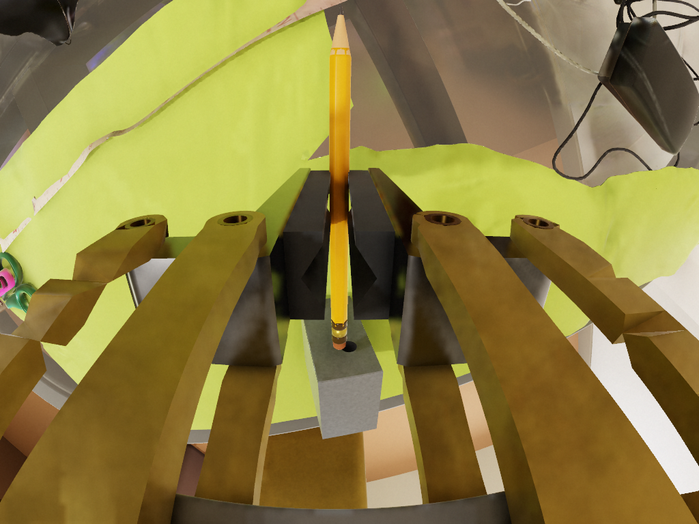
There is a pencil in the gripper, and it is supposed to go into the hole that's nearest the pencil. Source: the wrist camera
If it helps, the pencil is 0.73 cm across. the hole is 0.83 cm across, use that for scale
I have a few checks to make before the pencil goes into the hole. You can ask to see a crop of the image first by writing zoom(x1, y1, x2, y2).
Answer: zoom(290, 280, 400, 390)
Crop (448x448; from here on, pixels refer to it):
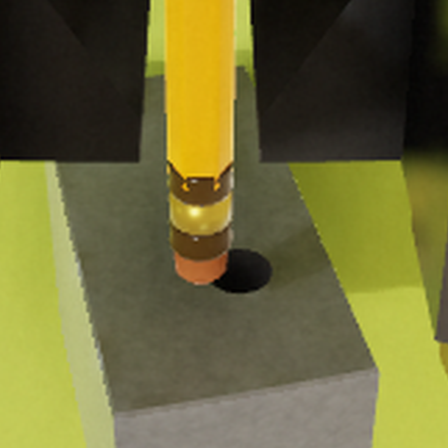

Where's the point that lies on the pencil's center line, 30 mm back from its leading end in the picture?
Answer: (200, 72)

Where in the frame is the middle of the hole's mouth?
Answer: (239, 270)

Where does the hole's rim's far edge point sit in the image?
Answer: (238, 248)

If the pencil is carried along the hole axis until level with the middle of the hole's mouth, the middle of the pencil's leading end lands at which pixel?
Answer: (201, 306)

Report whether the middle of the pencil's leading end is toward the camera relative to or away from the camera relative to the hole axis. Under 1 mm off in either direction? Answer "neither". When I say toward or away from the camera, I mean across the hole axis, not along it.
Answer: Toward

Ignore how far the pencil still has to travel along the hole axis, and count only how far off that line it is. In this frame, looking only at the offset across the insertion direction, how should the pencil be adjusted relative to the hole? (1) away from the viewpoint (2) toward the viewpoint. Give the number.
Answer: 1

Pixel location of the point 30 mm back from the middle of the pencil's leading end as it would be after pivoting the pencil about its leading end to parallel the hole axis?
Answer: (199, 70)

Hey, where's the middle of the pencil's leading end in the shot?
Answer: (200, 273)

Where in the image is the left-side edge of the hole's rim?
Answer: (205, 270)

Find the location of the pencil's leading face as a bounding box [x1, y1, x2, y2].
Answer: [175, 255, 226, 290]

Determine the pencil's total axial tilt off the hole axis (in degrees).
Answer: 1 degree
